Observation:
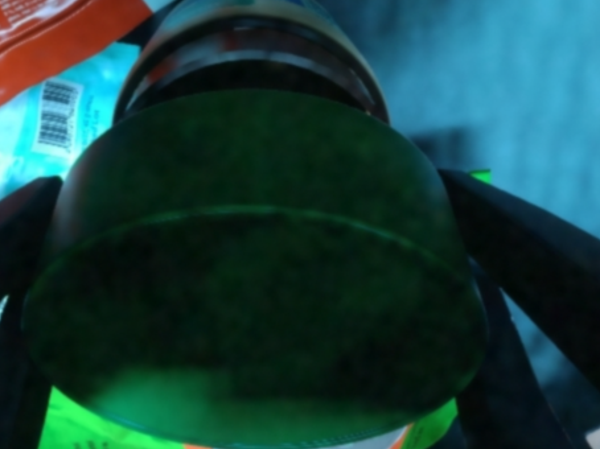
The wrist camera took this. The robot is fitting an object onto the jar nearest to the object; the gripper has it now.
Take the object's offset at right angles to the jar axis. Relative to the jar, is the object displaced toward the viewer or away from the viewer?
Away from the viewer

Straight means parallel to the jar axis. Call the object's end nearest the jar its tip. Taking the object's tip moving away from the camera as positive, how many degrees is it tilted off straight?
-19°
